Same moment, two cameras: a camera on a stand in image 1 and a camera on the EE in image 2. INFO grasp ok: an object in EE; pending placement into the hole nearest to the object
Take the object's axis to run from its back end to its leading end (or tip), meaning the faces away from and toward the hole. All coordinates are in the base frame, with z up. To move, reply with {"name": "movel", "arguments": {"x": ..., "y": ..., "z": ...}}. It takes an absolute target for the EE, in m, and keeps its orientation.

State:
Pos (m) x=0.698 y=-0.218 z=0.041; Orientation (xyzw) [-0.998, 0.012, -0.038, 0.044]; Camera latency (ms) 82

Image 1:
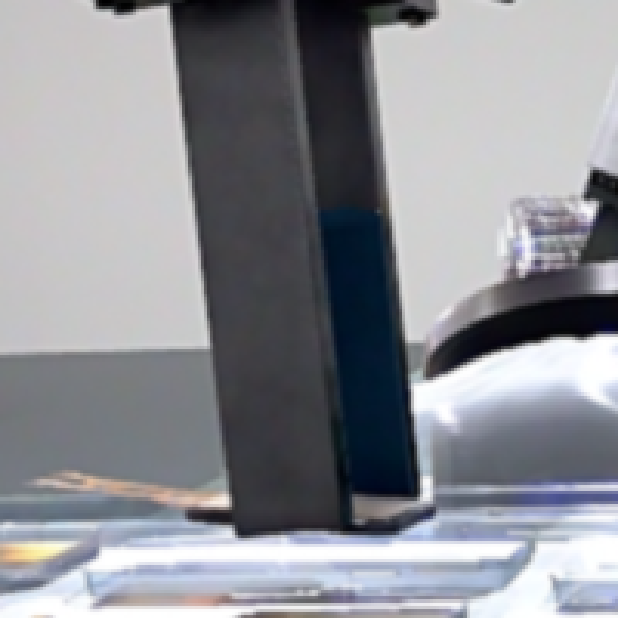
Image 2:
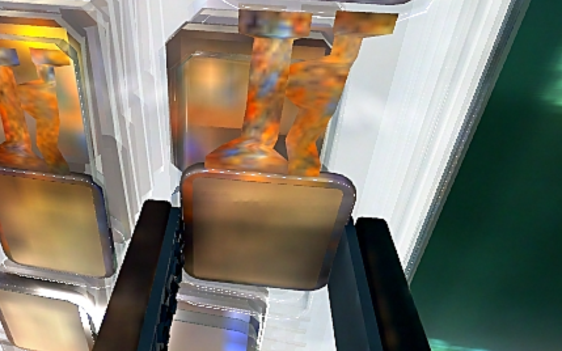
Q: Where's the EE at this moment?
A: x=0.698 y=-0.218 z=0.041
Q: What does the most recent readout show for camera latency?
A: 82 ms
